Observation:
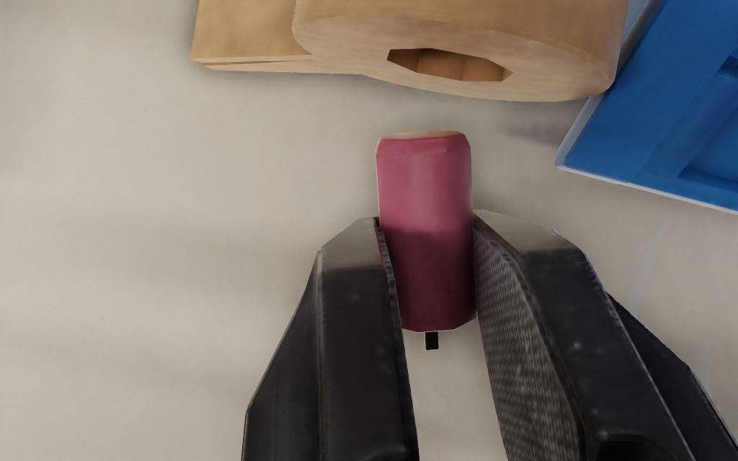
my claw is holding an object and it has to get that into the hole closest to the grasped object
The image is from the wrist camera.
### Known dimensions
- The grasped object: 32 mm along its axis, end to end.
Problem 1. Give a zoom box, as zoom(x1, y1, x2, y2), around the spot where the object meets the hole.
zoom(300, 0, 730, 430)
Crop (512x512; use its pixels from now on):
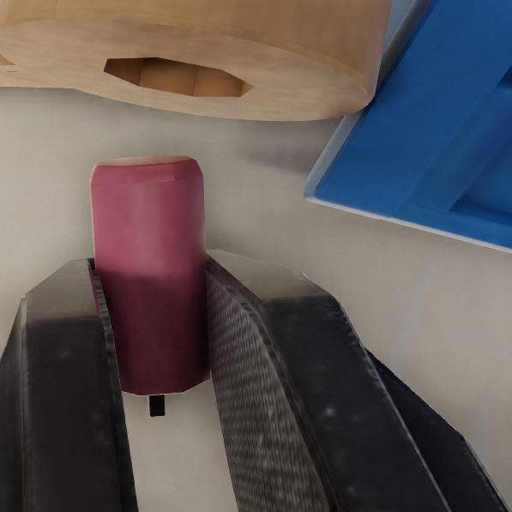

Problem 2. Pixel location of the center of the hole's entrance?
(176, 78)

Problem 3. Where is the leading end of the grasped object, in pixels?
(143, 160)

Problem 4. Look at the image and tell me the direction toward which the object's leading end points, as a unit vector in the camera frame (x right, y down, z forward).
[-0.07, -0.97, -0.21]

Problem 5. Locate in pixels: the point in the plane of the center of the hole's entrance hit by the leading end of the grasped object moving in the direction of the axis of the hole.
(156, 88)

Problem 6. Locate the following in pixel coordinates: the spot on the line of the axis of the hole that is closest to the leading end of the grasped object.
(162, 156)

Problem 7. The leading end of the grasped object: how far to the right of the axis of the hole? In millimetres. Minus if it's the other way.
-2.0

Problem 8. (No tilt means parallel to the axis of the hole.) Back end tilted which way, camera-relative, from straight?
Away from the camera.

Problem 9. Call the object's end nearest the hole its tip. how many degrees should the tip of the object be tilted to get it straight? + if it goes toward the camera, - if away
-11°

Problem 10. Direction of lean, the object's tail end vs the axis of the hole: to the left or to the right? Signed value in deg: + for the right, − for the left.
13

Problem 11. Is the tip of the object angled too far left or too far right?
Too far left

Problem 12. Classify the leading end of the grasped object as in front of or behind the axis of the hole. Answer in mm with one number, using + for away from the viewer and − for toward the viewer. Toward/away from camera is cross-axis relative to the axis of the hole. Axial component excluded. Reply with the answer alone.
6.9
